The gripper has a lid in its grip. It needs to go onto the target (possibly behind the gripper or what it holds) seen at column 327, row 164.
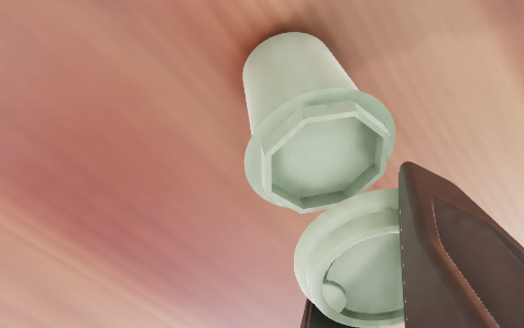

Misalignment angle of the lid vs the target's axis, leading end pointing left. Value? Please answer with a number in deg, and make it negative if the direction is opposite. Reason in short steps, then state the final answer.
Leading end at (381, 252)
10 mm back along its center line: (391, 292)
If it were straight, that would be at (399, 291)
The difference has a component of 7.7 px left
At about 5.19 px/mm, that's 7.7 / 5.19 = 1.5 mm
Its tail end leans asin(1.5 / 10) = 9° that way, so its leading end points right
=> -9
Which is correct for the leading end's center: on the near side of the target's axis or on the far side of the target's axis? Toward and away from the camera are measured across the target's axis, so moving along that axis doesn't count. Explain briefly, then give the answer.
Leading end at (381, 252), target at (327, 164)
Gap along the axis ≈ 22.1 mm
Pushed straight on, it lands at (349, 179)
Its miss has a component of 22.2 px to the far side
Scale that way ≈ 3.06 px/mm
Offset = 22.2 / 3.06 = 7.3 mm
=> far side
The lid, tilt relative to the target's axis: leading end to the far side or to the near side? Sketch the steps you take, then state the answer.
Leading end at (381, 252)
10 mm back along its center line: (391, 292)
If it were straight, that would be at (399, 291)
The difference has a component of 2.1 px to the near side
At about 2.89 px/mm, that's 2.1 / 2.89 = 0.7 mm
Its tail end leans asin(0.7 / 10) = 4° that way, so its leading end points to the far side
=> far side
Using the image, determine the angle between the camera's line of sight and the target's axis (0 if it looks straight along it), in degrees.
45°
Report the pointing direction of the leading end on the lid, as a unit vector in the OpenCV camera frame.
[-0.17, -0.58, 0.80]
